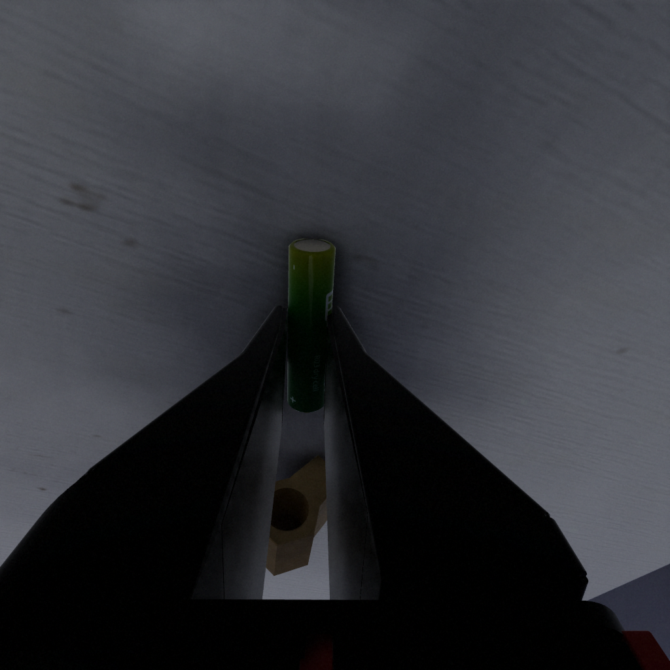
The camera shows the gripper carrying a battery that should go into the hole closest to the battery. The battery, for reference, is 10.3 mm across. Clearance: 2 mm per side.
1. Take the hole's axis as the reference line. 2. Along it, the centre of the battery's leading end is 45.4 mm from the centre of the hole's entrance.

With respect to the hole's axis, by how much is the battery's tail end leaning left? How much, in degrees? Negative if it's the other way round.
4
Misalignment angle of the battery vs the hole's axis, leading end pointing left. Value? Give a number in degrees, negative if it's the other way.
-4
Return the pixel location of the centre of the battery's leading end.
(306, 404)
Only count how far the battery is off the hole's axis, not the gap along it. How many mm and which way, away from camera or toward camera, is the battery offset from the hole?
6.7 mm away from the camera.
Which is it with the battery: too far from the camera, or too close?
Too far from the camera, 6.7 mm.
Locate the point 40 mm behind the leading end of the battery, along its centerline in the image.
(311, 263)
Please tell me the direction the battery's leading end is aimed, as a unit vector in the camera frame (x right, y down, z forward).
[-0.06, 0.86, 0.51]
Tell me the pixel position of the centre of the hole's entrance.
(286, 508)
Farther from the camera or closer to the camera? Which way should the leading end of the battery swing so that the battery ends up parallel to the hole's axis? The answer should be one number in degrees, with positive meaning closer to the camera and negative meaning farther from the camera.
-13
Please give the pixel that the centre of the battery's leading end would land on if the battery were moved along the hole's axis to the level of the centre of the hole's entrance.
(295, 490)
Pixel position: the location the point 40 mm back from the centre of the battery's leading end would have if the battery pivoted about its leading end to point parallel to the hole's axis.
(322, 285)
